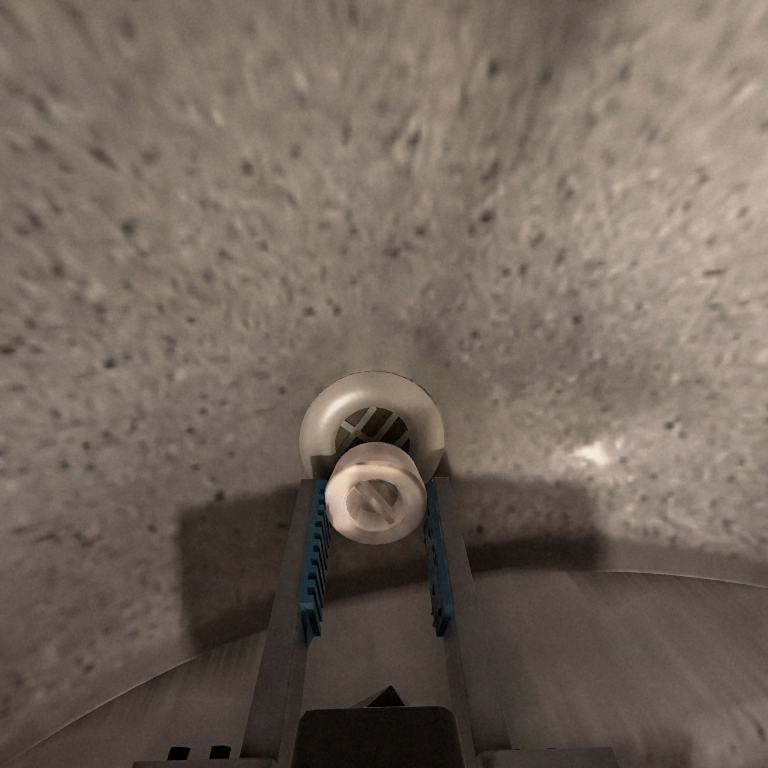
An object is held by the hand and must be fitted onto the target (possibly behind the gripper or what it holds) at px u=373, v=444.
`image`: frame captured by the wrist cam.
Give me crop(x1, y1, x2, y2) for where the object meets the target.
crop(190, 290, 520, 620)
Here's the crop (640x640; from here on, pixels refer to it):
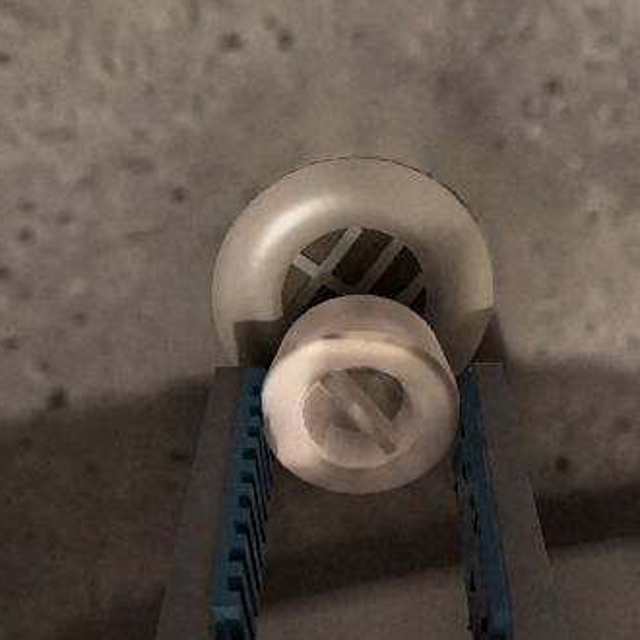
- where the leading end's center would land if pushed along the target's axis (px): (357, 347)
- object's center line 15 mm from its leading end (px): (359, 413)
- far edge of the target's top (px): (375, 418)
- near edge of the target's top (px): (333, 170)
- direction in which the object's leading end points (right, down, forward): [-0.02, -0.36, 0.93]
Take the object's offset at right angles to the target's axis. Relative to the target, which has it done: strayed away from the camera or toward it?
away
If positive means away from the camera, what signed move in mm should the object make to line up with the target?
-10 mm
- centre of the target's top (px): (355, 299)
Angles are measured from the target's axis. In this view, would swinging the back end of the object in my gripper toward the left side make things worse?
Yes
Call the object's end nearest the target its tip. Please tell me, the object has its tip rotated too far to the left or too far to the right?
Too far to the right.
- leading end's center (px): (360, 363)
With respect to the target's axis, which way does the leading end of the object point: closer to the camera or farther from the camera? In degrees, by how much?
closer, 9 degrees
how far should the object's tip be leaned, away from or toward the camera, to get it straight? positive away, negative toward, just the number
+9°
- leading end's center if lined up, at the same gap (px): (357, 313)
